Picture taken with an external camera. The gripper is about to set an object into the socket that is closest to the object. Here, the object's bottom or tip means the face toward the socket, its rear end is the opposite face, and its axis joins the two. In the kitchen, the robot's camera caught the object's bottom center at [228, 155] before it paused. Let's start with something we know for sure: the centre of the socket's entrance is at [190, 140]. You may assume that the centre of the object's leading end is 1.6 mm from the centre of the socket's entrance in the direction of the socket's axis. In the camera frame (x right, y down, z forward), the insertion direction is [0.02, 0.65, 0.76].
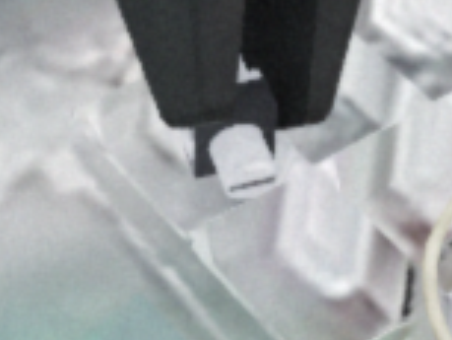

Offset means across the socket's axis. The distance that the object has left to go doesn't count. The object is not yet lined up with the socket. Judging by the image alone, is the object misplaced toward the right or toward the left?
Toward the right
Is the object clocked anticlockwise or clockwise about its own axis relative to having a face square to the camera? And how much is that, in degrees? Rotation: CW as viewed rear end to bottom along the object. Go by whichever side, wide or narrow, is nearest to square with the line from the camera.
Anticlockwise, 19 degrees
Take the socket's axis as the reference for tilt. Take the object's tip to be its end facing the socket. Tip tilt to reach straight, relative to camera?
6° toward the camera.
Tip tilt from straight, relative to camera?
6° away from the camera.
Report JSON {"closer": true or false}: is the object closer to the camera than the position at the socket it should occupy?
{"closer": true}
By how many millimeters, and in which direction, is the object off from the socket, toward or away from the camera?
3.5 mm toward the camera
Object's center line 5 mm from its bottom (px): [229, 127]
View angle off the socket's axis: 46 degrees
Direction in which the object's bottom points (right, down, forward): [0.08, 0.57, 0.82]
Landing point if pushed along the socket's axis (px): [227, 164]
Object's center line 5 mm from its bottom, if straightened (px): [231, 124]
